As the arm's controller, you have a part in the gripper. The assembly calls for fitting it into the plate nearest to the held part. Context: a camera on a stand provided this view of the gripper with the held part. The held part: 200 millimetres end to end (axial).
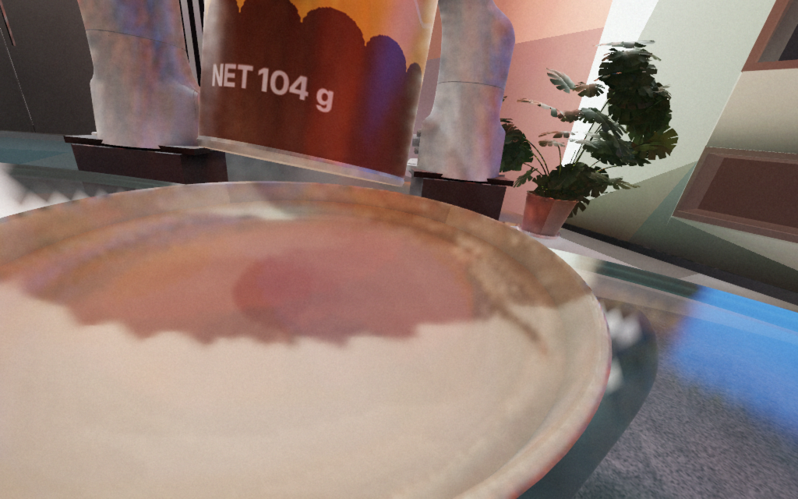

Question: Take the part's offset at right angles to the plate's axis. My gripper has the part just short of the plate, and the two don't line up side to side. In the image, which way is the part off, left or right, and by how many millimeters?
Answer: Left, 1.6 mm
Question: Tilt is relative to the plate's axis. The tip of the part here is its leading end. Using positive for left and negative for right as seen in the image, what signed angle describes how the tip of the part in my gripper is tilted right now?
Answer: 7°
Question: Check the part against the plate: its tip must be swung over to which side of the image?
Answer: Right
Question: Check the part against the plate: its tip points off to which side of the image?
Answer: Left
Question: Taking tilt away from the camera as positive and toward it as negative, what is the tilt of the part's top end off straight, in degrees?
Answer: +9°
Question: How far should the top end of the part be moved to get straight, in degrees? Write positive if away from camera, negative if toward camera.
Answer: -9°
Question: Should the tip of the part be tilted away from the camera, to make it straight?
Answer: Yes
